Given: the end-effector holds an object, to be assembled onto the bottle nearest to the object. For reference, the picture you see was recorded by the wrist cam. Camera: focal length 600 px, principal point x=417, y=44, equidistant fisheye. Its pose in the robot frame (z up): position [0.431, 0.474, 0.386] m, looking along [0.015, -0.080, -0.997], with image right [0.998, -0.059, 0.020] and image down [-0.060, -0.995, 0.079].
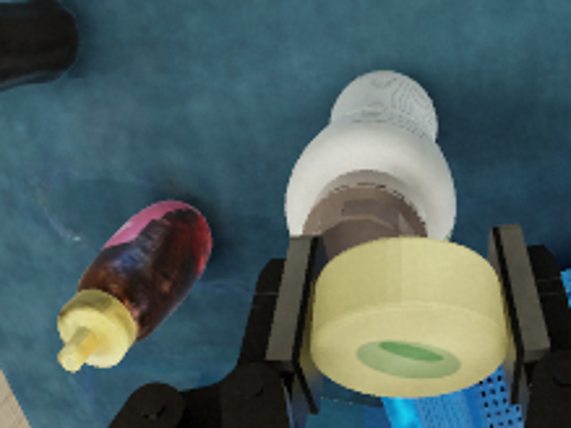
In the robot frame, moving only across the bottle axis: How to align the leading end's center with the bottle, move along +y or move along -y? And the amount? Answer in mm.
16 mm -y
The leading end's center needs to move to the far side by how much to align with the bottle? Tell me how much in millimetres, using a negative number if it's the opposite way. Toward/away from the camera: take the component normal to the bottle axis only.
+18
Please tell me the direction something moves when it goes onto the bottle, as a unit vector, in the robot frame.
[0.00, 0.00, -1.00]
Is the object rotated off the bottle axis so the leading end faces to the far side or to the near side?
Near side
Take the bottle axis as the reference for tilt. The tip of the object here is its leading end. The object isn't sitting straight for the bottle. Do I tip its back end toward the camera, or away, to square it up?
Toward
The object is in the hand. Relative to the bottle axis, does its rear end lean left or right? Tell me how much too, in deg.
3 degrees right
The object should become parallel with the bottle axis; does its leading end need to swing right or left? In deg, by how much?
3 degrees right
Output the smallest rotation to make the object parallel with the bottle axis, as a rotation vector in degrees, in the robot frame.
[-27, 1, 0]
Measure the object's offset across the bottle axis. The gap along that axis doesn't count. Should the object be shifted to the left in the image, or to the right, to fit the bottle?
It should be shifted to the left.
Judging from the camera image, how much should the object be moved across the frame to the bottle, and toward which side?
12 mm toward the left
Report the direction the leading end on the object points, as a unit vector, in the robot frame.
[0.01, 0.46, -0.89]
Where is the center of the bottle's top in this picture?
x=361, y=266
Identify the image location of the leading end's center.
x=407, y=290
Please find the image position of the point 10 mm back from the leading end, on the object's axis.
x=408, y=328
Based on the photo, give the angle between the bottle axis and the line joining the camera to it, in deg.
26
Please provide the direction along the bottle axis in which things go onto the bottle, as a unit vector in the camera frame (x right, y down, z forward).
[-0.02, -0.08, 1.00]
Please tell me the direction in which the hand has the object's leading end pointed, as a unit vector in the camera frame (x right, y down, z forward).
[-0.03, -0.53, 0.85]
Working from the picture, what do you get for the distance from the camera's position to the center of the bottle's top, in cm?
18.6 cm
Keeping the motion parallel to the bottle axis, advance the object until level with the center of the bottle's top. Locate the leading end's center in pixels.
x=406, y=216
